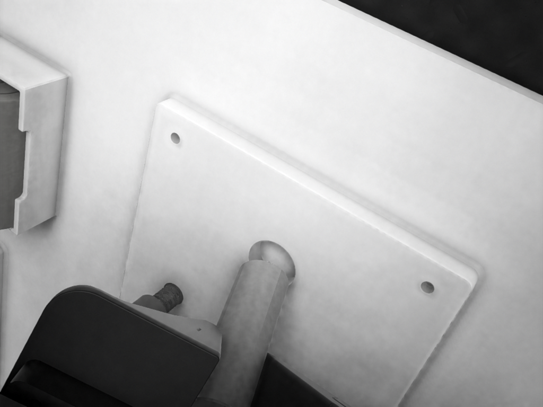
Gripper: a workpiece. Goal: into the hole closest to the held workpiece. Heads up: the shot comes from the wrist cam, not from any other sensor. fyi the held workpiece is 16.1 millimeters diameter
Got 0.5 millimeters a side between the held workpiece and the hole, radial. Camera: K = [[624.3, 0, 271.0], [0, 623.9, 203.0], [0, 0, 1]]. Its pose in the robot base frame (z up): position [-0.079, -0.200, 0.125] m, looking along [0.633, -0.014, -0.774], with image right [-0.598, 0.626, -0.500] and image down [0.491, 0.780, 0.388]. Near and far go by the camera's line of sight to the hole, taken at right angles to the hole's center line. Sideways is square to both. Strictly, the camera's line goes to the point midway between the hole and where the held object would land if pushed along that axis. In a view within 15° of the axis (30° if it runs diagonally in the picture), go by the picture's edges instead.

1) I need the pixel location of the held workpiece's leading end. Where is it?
(263, 277)
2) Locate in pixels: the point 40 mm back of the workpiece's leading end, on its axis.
(224, 386)
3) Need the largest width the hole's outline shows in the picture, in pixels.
54 px
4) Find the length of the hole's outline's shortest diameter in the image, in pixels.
39 px
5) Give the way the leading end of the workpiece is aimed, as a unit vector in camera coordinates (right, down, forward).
[0.25, -0.64, 0.73]
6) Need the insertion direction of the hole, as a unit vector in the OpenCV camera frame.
[0.50, -0.39, 0.77]
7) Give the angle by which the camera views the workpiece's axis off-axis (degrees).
50°
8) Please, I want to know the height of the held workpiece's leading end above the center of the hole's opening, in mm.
7.4 mm
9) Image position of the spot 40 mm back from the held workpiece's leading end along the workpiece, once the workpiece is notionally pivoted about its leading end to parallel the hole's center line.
(185, 350)
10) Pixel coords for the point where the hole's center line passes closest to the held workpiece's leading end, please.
(259, 276)
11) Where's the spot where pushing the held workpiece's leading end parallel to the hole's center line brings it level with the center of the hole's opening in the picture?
(275, 266)
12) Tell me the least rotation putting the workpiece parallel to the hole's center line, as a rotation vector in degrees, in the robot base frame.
[20, 0, 0]
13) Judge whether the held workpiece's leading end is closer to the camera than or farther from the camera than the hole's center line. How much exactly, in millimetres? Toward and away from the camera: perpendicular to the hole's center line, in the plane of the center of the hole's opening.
closer, 1.1 mm
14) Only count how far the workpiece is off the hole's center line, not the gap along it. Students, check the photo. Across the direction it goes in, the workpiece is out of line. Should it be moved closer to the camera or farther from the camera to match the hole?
Farther
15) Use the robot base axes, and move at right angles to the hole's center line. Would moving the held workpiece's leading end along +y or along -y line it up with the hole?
-y
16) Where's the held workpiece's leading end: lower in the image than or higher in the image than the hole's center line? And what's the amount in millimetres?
lower, 1.3 mm
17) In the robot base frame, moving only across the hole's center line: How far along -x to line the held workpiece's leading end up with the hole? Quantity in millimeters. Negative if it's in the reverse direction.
-1.2
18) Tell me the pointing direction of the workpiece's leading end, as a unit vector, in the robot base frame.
[0.00, -0.35, -0.94]
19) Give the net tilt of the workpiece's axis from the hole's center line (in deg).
20°
